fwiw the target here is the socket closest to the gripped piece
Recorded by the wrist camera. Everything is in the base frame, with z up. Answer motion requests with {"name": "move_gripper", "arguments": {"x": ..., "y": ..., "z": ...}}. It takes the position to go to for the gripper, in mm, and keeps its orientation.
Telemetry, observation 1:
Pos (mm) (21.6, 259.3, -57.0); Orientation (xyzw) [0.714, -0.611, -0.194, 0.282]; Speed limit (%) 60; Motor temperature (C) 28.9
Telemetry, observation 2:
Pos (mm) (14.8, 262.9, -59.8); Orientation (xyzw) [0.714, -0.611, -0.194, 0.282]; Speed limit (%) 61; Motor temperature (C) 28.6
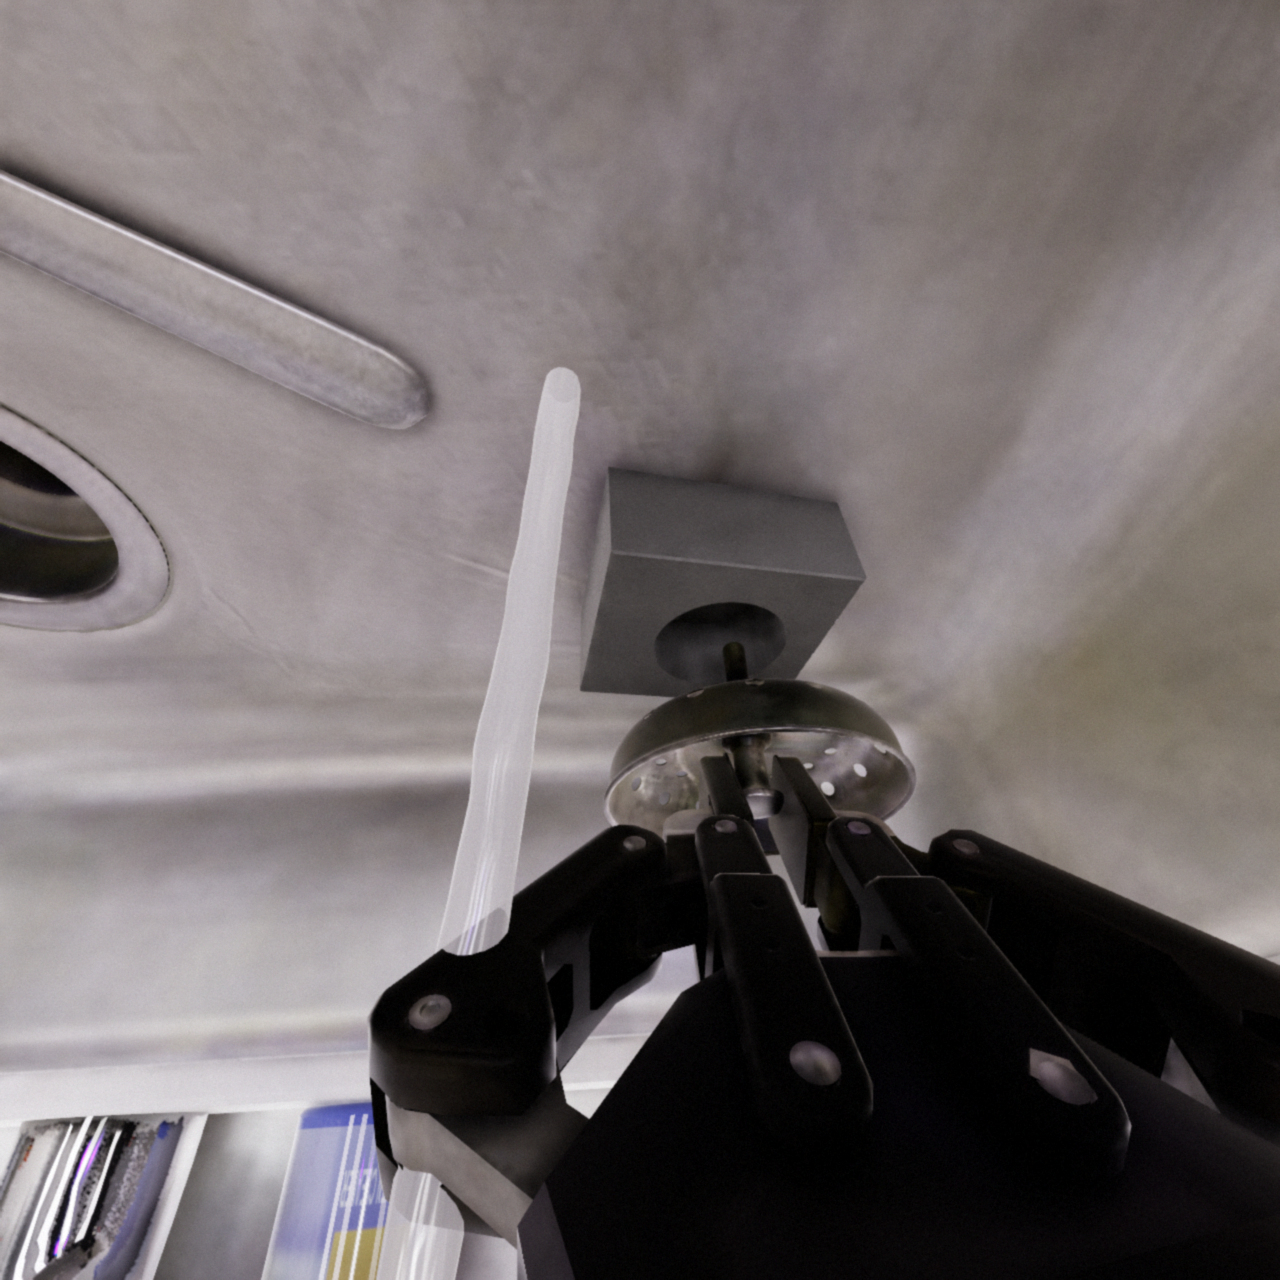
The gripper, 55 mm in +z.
{"name": "move_gripper", "arguments": {"x": 14.8, "y": 262.9, "z": -4.8}}

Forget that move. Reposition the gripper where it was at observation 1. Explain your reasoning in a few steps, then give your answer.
Now at (14.8, 262.9, -59.8)
Move by (6.8, -3.6, 2.8)
x: 14.8 + 6.8 = 21.6
y: 262.9 - 3.6 = 259.3
z: -59.8 + 2.8 = -57.0
=> {"name": "move_gripper", "arguments": {"x": 21.6, "y": 259.3, "z": -57.0}}
